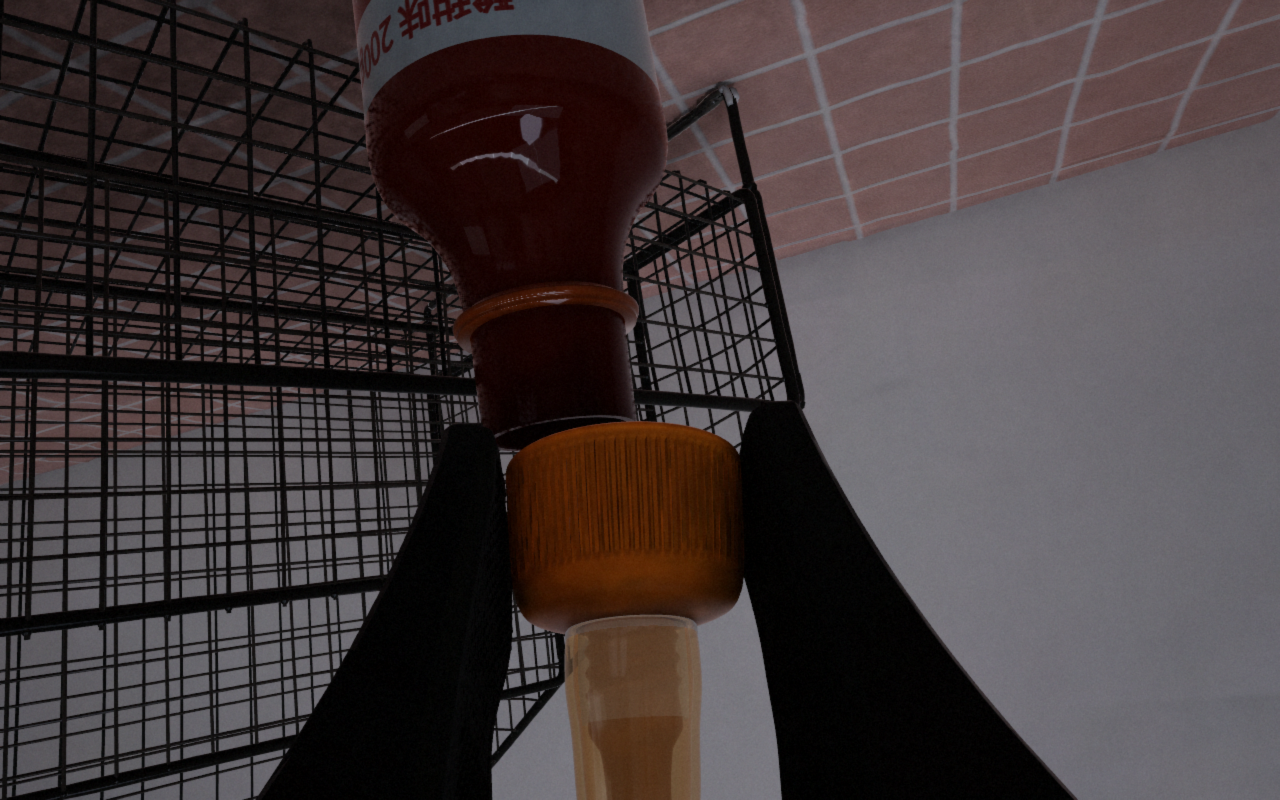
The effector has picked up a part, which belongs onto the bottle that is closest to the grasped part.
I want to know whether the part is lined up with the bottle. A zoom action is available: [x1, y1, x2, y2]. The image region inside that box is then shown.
[270, 50, 1020, 800]
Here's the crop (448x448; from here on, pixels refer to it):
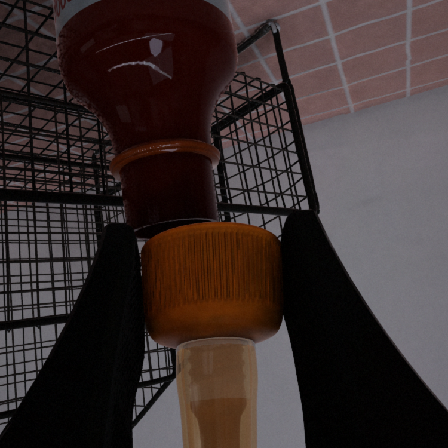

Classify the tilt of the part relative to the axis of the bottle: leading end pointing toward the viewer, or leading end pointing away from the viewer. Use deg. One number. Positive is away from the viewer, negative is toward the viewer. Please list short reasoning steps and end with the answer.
If it were straight, the part would be seen about 82° from end-on
It's seen about 69° from end-on
Its back end leans 82 - 69 = 13° toward the viewer, so its leading end points away from the viewer
So: 13

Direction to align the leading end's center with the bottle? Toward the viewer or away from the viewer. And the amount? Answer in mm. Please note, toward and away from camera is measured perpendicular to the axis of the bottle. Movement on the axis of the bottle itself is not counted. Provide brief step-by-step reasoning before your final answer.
Leading end at (211, 249), bottle at (174, 229)
Gap along the axis ≈ 8.9 mm
Pushed straight on, it lands at (205, 213)
Its miss has a component of 11.6 px toward the viewer
Scale that way ≈ 0.82 px/mm
Offset = 11.6 / 0.82 = 14.1 mm
So: 14.1 mm away

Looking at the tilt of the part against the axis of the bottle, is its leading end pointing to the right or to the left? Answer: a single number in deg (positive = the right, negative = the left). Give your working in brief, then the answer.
Leading end at (211, 249)
30 mm back along its center line: (218, 385)
If it were straight, that would be at (231, 383)
The difference has a component of 13.4 px to the left
At about 4.69 px/mm, that's 13.4 / 4.69 = 2.9 mm
Its back end leans asin(2.9 / 30) = 6° that way, so its leading end points to the right
So: 6
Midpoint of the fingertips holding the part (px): (211, 246)
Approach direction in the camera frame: [-0.15, -0.96, 0.22]
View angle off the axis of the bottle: 79 degrees
